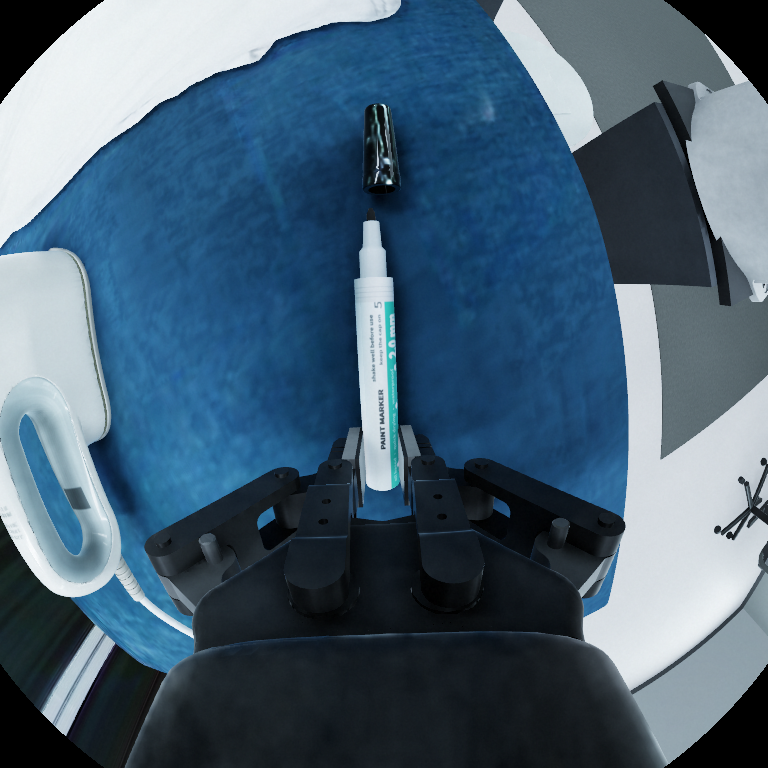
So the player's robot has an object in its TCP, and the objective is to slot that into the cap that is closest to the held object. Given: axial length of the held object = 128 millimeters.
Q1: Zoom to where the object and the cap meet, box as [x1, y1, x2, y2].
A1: [310, 180, 420, 290]
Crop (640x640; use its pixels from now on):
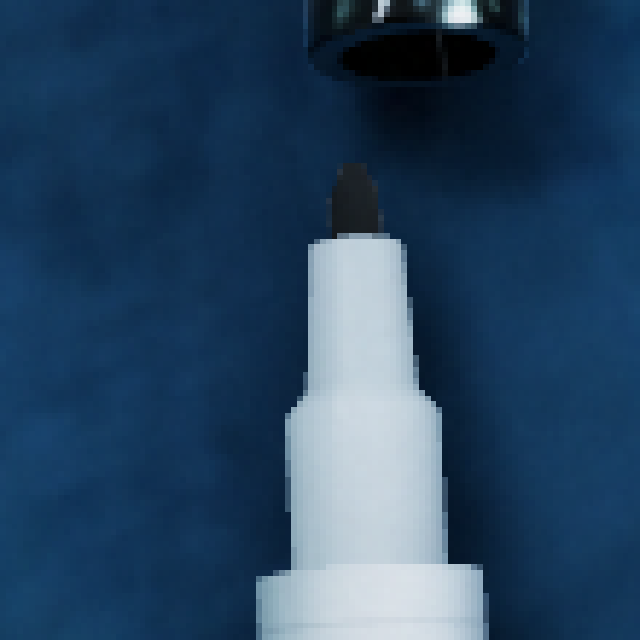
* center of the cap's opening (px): (418, 56)
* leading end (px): (353, 165)
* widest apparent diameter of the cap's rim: 157 px
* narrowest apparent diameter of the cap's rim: 49 px
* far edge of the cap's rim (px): (418, 80)
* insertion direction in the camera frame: [-0.05, -0.97, -0.25]
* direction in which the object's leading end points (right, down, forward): [-0.04, -0.97, -0.23]
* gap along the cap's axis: 8.0 mm
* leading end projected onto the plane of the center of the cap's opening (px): (348, 67)

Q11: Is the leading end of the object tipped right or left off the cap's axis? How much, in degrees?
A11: 0.4° right
